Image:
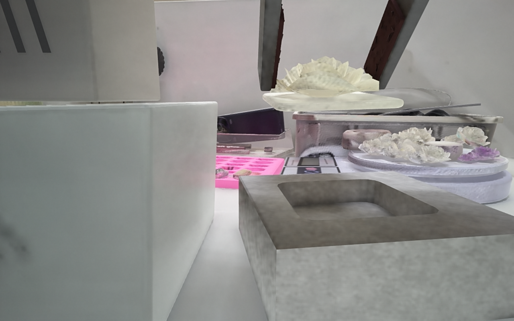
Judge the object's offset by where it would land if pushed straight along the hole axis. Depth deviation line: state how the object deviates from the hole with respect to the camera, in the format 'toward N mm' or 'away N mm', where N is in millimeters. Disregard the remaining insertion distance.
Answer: away 14.1 mm

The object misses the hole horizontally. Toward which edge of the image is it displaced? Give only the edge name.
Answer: left

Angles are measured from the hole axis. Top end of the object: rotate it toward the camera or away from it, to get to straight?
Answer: Away
